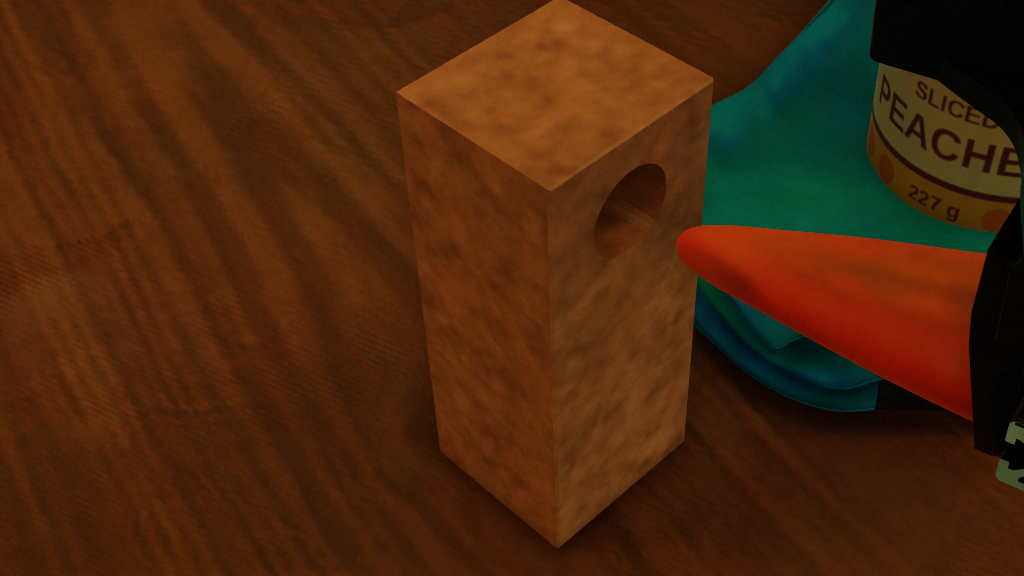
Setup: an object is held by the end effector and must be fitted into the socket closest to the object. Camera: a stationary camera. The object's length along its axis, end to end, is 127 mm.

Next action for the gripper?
Swing the object's back end 13 degrees toward the bottom of the picture, pivoting on its leading end. Shift the object 2 mm to the near side. Then guide it straight in.
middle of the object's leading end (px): (678, 241)
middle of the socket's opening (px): (630, 211)
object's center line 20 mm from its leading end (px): (781, 274)
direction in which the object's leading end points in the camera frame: [-0.79, -0.29, 0.54]
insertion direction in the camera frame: [-0.69, -0.49, 0.53]
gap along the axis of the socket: 10 mm
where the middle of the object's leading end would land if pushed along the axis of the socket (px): (636, 215)
